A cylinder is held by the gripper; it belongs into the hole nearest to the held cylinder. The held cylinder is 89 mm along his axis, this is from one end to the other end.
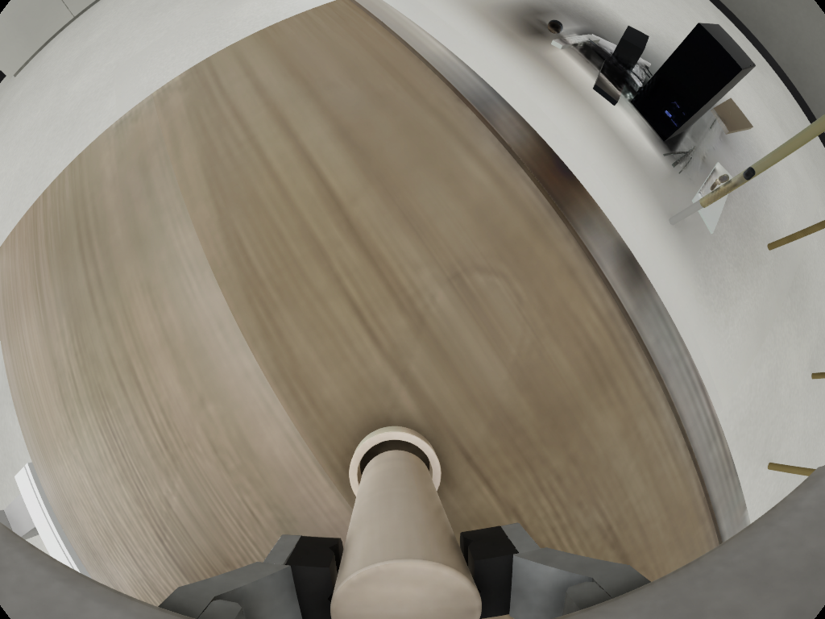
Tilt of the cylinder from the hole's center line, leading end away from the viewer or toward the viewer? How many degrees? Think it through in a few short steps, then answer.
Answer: Leading end at (395, 482)
50 mm back along its center line: (398, 536)
If it were straight, that would be at (398, 534)
The difference has a component of 2.0 px away from the viewer
At about 2.88 px/mm, that's 2.0 / 2.88 = 0.7 mm
Its back end leans asin(0.7 / 50) = 1° that way, so its leading end points toward the viewer
Answer: Toward, 1 degree
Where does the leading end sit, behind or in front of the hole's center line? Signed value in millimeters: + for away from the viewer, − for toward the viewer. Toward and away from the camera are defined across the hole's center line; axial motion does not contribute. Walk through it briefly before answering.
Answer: Leading end at (395, 482), hole at (394, 475)
Gap along the axis ≈ 4.1 mm
Pushed straight in, it lands at (395, 479)
Its miss has a component of 3.6 px away from the viewer
Scale that way ≈ 2.12 px/mm
Offset = 3.6 / 2.12 = 1.7 mm
Answer: 1.7
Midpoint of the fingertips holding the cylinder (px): (402, 556)
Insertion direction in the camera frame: [-0.06, 0.17, 0.98]
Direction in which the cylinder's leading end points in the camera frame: [-0.06, 0.15, 0.99]
